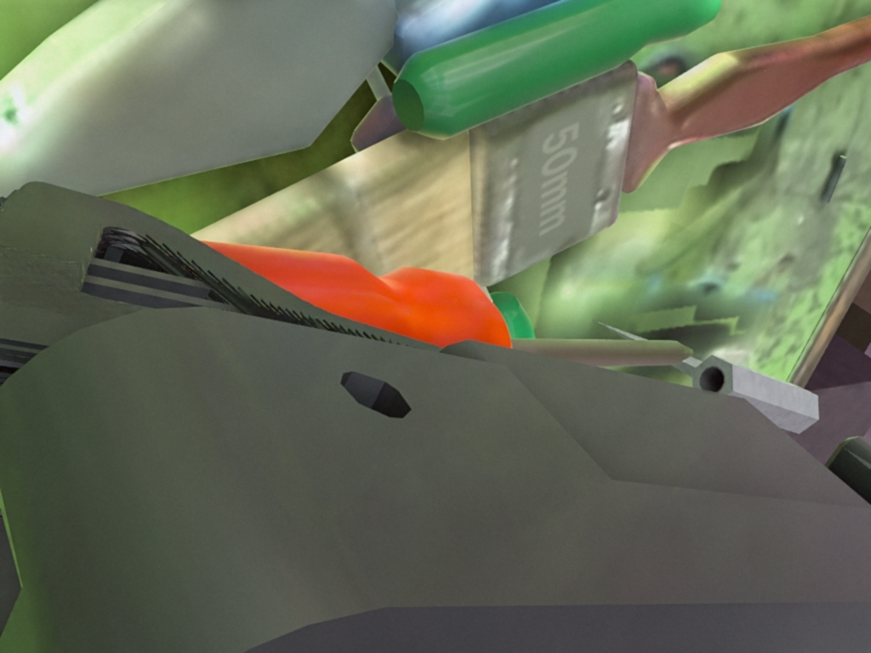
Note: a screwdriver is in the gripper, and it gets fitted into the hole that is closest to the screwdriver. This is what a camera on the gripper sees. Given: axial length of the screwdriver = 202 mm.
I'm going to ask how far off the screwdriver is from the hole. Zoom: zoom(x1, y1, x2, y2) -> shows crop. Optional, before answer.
zoom(630, 300, 770, 440)
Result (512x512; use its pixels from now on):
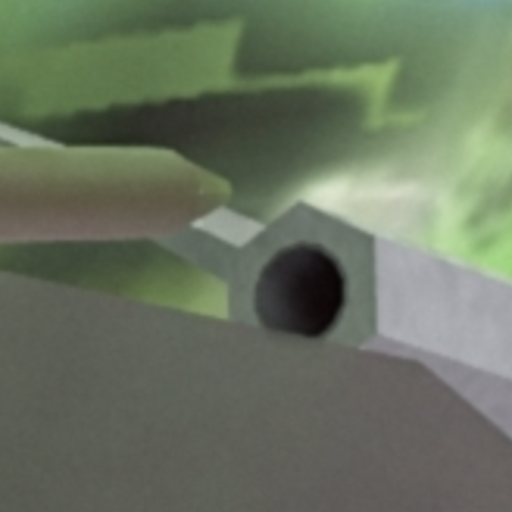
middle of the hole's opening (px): [300, 294]
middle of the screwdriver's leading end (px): [219, 192]
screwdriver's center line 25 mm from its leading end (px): [45, 194]
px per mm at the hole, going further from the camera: 12.2
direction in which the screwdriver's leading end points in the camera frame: [0.64, 0.01, 0.77]
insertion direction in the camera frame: [0.73, 0.22, 0.65]
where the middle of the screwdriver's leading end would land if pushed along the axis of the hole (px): [307, 224]
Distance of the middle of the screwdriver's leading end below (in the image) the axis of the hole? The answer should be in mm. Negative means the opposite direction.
-4.8
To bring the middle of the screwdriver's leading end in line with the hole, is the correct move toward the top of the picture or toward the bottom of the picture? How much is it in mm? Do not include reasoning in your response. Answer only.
down, 4.8 mm
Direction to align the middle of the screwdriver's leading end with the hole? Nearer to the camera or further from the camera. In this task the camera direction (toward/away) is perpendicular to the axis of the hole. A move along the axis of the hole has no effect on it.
nearer
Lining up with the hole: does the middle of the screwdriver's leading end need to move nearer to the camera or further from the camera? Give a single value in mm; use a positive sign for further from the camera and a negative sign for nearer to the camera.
-1.5
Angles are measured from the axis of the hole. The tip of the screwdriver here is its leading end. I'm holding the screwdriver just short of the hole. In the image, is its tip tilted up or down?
Up
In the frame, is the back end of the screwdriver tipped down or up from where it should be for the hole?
down
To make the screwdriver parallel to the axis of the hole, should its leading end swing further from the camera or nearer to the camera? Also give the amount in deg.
nearer, 12°
